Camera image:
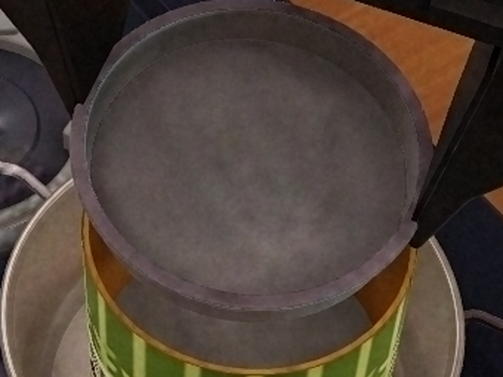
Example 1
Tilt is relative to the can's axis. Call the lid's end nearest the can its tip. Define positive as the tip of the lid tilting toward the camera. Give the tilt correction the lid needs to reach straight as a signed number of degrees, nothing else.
6
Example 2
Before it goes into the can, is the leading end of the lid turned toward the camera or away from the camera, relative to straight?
away
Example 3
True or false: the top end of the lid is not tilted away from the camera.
True
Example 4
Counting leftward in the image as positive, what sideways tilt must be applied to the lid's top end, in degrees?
2°
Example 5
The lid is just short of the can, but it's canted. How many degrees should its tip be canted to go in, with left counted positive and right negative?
-2°
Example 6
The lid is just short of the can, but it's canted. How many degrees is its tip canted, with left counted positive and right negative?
+2°
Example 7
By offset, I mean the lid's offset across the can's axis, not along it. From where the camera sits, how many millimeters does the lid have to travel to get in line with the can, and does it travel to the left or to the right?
1.1 mm, to the right
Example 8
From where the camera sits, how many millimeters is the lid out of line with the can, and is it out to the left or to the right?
1.1 mm, to the left
